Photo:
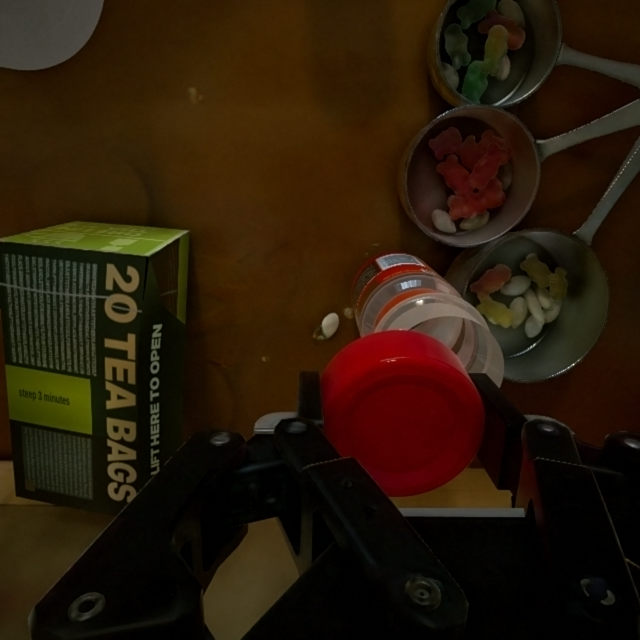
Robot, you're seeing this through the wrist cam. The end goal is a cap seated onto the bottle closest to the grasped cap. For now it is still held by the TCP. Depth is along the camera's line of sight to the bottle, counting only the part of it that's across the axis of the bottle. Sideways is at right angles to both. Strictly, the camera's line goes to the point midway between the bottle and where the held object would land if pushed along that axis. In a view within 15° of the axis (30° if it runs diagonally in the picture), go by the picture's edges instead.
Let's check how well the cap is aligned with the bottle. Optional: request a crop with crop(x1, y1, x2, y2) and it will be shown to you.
crop(210, 170, 600, 560)
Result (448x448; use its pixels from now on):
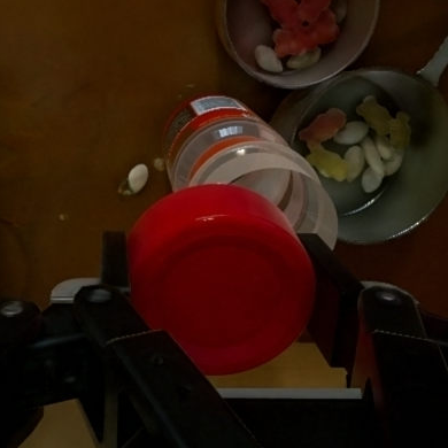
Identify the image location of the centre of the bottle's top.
[255, 213]
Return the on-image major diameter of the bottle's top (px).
137 px
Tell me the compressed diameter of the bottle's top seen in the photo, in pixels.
123 px
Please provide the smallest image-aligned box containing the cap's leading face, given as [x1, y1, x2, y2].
[122, 183, 297, 335]
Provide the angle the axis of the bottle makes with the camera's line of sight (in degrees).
25°
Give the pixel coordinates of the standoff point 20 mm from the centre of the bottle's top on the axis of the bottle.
[270, 235]
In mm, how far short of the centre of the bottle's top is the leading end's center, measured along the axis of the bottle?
35.5 mm
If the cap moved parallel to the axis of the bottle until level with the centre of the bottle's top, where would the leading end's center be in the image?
[194, 219]
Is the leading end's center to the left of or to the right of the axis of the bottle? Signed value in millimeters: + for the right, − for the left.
-20.8
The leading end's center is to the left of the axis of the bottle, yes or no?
Yes
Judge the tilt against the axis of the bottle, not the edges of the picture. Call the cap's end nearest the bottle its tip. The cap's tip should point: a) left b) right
a
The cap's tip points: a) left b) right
b
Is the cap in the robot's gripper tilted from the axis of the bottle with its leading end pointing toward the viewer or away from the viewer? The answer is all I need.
Toward
